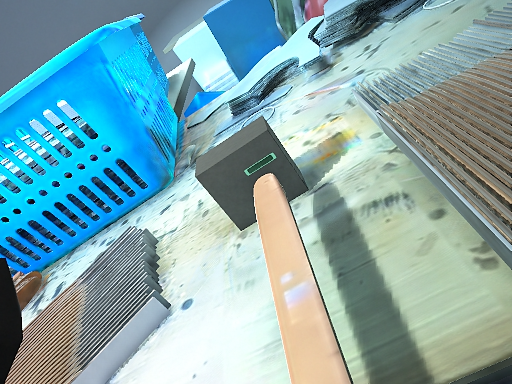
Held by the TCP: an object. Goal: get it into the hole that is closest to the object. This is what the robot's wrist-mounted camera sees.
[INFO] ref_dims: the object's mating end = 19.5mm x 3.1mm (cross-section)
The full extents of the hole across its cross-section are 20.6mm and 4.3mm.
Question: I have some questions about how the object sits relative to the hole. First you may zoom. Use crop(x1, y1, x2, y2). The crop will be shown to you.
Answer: crop(200, 140, 330, 270)
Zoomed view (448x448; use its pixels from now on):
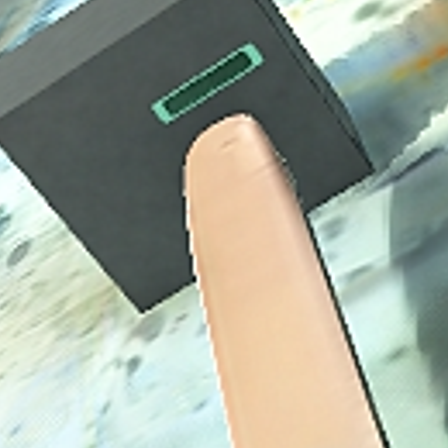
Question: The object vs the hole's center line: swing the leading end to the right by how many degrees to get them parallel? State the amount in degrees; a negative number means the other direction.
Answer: 1
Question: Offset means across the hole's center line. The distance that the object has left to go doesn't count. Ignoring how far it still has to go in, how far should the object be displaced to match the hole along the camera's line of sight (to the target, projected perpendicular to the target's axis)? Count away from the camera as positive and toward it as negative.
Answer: -2.4 mm
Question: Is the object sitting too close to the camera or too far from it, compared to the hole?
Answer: Too far
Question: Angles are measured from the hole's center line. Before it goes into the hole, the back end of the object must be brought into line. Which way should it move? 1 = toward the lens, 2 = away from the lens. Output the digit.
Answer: 1
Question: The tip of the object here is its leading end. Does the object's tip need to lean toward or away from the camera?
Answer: It needs to lean away from the camera.
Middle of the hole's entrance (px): (207, 83)
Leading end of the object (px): (219, 130)
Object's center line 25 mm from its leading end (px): (238, 195)
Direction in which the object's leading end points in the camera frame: [-0.12, -0.51, 0.85]
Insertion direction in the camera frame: [-0.09, -0.47, 0.88]
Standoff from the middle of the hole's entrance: 17.0 mm
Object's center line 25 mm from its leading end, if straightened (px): (234, 191)
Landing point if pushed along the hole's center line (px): (210, 93)
